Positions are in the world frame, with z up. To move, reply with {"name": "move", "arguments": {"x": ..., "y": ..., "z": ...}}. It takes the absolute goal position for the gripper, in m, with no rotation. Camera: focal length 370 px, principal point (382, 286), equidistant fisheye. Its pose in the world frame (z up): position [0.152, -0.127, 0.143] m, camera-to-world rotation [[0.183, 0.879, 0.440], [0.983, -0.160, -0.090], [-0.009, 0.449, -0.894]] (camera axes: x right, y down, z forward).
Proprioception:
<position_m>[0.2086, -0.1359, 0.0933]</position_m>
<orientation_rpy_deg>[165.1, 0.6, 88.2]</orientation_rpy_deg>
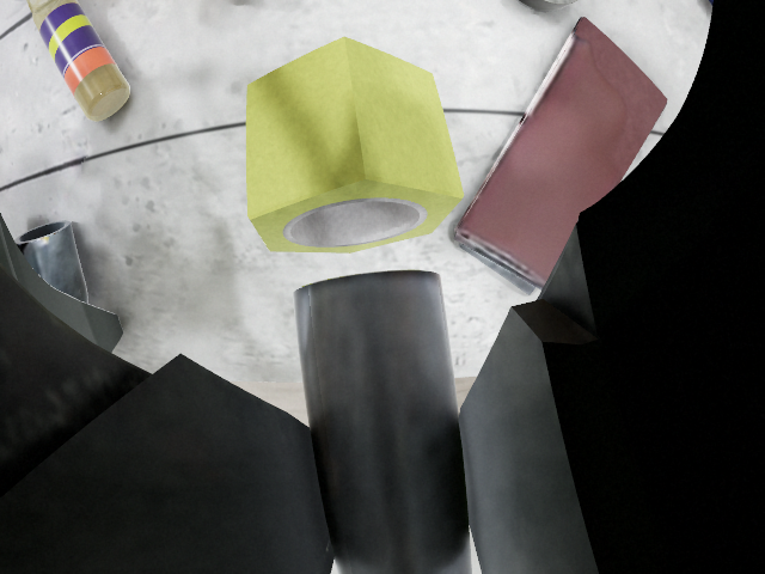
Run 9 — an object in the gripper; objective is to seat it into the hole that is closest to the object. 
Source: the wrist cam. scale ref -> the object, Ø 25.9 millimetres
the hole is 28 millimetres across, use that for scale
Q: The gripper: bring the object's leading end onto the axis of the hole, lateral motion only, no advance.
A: {"name": "move", "arguments": {"x": 0.2154, "y": -0.1381, "z": 0.0833}}

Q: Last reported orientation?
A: [165.1, 0.6, 88.2]

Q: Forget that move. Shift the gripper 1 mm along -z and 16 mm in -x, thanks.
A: {"name": "move", "arguments": {"x": 0.1926, "y": -0.1359, "z": 0.0923}}
